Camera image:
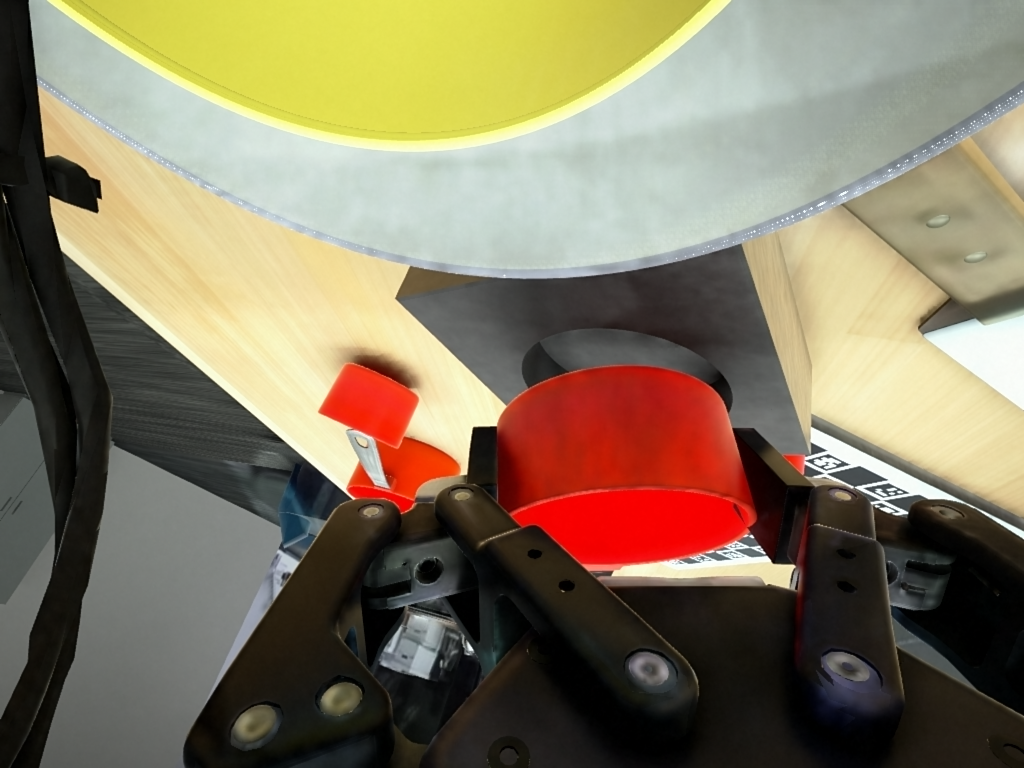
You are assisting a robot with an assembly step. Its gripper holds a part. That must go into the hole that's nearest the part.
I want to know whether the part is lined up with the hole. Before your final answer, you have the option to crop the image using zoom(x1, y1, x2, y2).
zoom(400, 90, 920, 610)
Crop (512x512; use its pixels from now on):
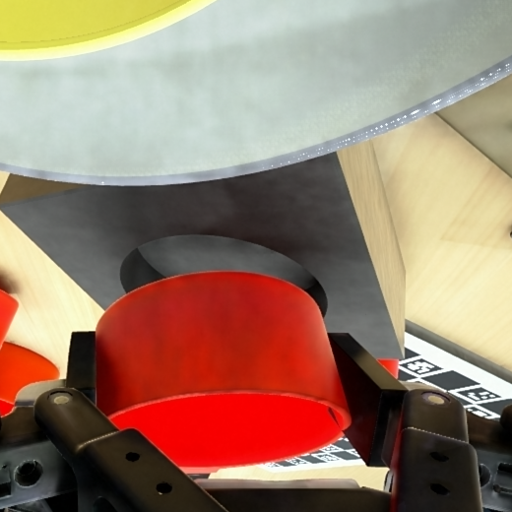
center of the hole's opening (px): x=218, y=296
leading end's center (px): x=203, y=328
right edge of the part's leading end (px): x=313, y=324
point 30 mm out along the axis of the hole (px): x=202, y=369
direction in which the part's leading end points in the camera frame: [-0.01, -0.85, 0.53]
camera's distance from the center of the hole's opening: 20.6 cm
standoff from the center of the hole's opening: 24.8 mm
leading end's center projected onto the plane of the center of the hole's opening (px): x=217, y=264

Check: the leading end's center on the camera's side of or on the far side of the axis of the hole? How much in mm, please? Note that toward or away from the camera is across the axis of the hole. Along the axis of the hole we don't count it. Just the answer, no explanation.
21.9 mm to the camera's side

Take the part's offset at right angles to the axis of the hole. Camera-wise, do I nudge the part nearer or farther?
farther

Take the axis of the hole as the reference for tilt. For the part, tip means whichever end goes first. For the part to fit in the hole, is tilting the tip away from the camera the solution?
No

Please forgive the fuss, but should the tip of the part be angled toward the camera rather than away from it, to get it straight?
Yes

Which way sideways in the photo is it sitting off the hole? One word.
left

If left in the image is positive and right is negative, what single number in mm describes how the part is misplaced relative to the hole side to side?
+2.5 mm
